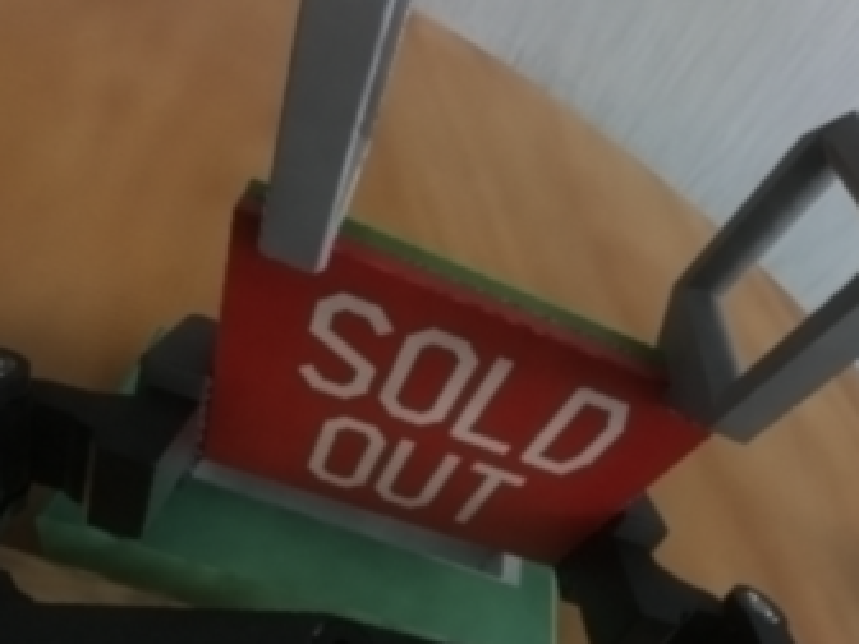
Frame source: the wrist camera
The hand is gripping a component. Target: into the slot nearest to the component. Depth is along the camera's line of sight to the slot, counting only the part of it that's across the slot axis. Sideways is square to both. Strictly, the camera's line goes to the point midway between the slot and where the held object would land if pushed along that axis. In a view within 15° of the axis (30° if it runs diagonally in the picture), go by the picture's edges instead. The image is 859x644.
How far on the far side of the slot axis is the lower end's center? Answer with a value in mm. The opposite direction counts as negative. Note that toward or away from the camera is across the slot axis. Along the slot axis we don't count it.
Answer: 0
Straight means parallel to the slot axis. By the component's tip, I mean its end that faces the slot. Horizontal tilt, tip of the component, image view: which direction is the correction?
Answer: Left
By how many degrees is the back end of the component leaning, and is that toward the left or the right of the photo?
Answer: 2.2°, toward the left.
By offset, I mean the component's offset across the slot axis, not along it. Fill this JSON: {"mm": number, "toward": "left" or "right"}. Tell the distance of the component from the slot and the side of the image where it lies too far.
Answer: {"mm": 5, "toward": "right"}
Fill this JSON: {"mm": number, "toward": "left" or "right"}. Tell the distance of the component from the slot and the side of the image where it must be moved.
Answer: {"mm": 5, "toward": "left"}
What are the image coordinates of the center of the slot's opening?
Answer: (351, 510)
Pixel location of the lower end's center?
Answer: (390, 502)
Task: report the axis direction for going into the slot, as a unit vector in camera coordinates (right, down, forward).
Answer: [-0.39, 0.53, 0.75]
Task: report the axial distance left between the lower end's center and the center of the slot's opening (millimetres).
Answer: 8 mm
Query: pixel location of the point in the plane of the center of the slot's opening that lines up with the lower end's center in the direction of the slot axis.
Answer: (374, 525)
